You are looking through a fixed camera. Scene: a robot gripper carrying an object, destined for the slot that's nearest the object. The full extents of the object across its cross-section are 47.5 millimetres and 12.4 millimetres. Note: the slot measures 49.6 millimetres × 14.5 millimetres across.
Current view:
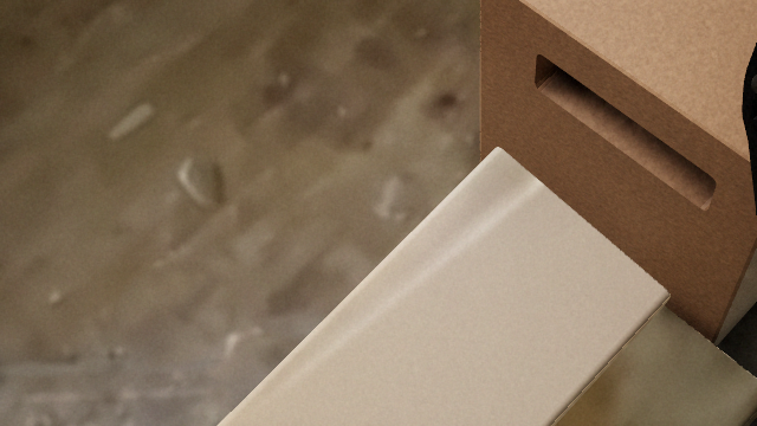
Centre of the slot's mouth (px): (621, 131)
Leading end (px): (579, 227)
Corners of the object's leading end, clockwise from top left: (497, 143), (672, 294), (660, 310), (493, 165)
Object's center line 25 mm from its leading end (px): (499, 310)
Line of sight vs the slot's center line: 63°
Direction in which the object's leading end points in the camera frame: [0.69, -0.68, 0.23]
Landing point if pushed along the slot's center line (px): (656, 148)
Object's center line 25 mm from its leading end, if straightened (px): (499, 307)
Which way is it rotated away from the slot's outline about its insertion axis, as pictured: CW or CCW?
CW
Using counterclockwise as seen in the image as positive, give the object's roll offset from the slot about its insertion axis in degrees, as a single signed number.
-8
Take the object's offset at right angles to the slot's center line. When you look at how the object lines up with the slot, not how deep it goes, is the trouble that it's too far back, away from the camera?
No
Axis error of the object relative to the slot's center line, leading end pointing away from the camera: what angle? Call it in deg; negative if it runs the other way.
-4
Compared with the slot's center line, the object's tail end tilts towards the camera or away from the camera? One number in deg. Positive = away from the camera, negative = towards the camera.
4
